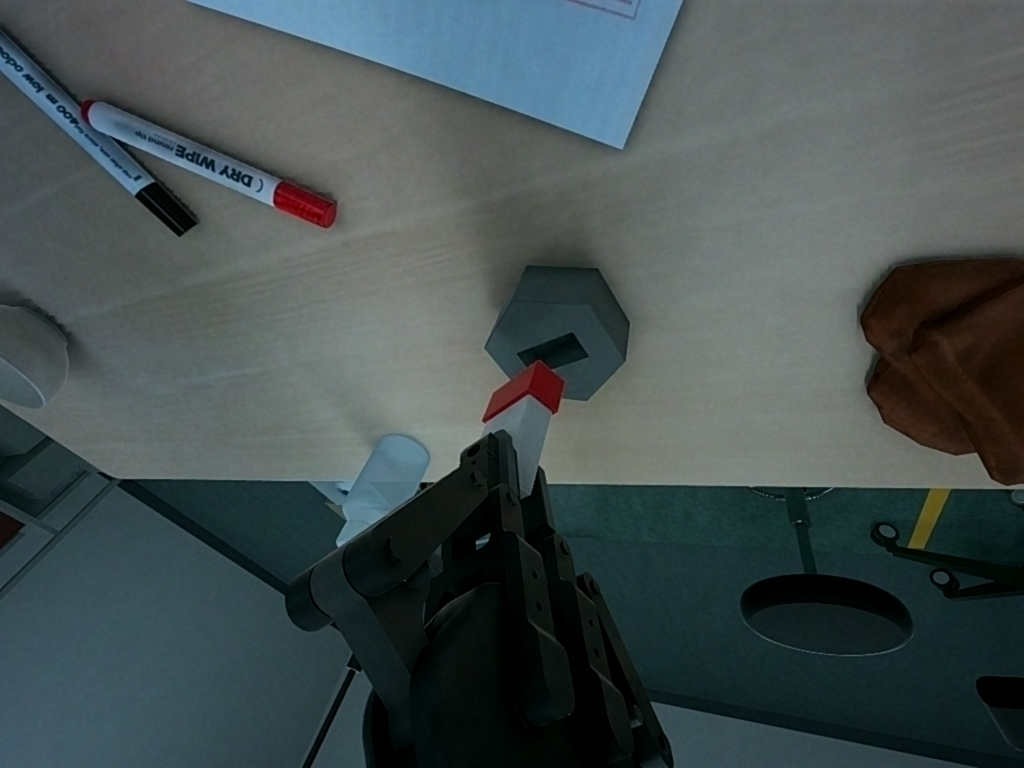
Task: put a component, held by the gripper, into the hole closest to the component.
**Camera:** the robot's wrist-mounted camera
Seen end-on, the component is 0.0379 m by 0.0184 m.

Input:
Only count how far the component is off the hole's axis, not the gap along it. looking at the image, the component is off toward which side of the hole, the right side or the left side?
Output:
the left side

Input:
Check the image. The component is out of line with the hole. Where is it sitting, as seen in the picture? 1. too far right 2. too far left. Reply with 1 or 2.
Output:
2

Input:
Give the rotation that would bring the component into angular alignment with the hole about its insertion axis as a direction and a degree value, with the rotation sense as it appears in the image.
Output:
clockwise 15.4 deg

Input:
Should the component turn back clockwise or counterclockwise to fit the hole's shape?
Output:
clockwise

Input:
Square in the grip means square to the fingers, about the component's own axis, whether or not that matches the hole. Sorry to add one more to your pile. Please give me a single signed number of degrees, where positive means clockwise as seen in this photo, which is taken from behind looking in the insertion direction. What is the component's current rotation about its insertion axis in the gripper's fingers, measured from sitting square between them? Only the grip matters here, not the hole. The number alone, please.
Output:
-12.2

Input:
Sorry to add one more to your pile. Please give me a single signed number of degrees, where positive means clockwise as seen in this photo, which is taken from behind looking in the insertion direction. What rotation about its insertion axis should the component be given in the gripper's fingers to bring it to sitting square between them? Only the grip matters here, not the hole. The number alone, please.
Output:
12.2

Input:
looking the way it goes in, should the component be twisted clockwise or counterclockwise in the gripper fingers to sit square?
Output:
clockwise

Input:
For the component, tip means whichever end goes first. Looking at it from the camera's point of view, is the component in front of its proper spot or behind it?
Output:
front

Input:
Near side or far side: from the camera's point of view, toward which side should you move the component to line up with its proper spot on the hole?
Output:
Far side

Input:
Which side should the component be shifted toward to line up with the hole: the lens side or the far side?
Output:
the far side
